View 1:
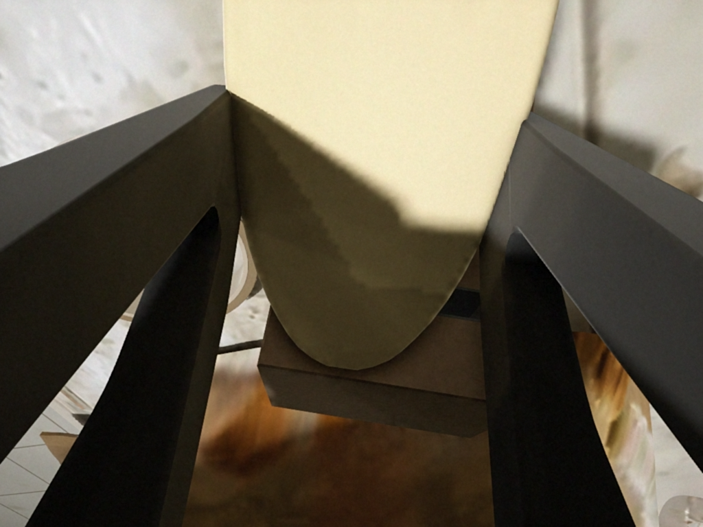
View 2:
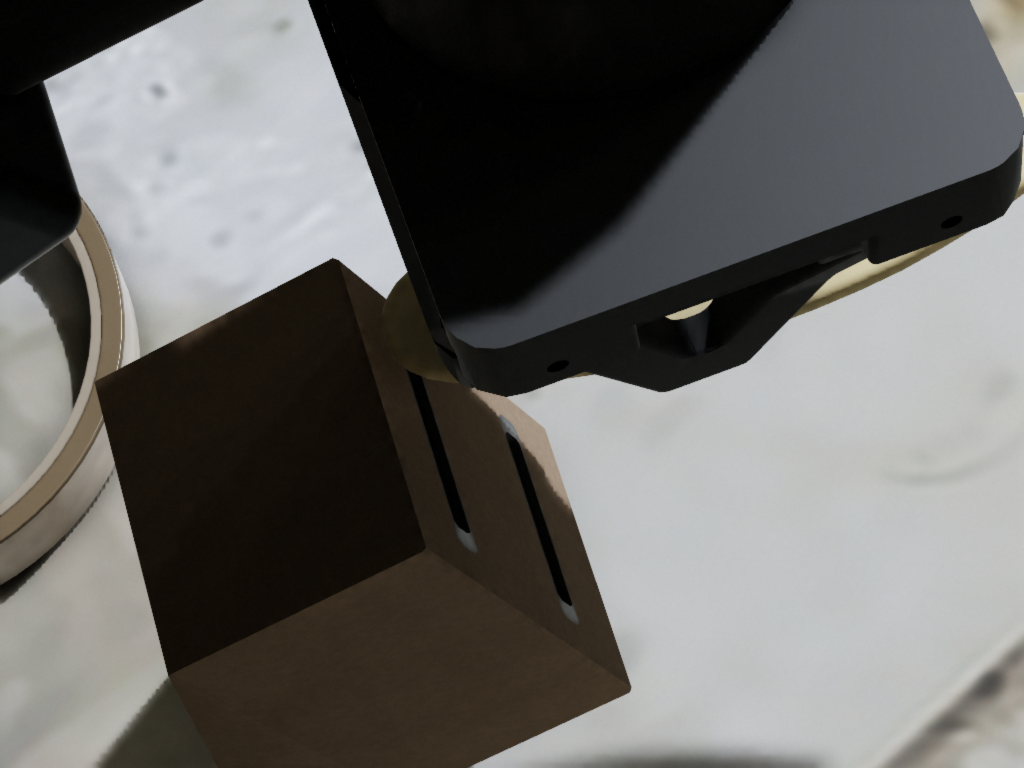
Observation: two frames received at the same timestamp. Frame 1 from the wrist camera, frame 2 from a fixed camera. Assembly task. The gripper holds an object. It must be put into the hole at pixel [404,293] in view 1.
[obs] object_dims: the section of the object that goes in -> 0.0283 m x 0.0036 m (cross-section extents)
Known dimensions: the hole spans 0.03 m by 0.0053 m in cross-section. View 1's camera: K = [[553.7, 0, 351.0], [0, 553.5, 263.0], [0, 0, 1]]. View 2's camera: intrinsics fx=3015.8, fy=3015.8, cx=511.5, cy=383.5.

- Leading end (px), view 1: (342, 361)
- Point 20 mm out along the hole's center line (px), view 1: (425, 247)
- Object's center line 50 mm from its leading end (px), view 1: (376, 88)
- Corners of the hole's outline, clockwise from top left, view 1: (327, 268), (485, 293), (483, 320), (322, 294)
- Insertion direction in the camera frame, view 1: [-0.07, 0.41, 0.91]
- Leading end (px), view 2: (386, 339)
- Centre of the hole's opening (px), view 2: (435, 440)
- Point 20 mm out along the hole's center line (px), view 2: (557, 379)
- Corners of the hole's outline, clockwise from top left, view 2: (399, 346), (416, 359), (471, 536), (455, 524)
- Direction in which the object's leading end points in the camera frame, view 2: [-0.95, 0.31, -0.08]
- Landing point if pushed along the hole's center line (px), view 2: (370, 347)
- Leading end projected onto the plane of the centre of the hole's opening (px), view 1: (342, 365)
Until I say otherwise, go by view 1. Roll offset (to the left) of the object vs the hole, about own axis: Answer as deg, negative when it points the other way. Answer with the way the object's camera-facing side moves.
0
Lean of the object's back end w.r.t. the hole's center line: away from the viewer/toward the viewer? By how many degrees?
Away, 20°
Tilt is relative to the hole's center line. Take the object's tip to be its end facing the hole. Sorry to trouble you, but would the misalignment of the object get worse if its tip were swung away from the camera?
No
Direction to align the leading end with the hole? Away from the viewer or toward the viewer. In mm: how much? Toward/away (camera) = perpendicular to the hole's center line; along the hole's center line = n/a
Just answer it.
Away, 17 mm
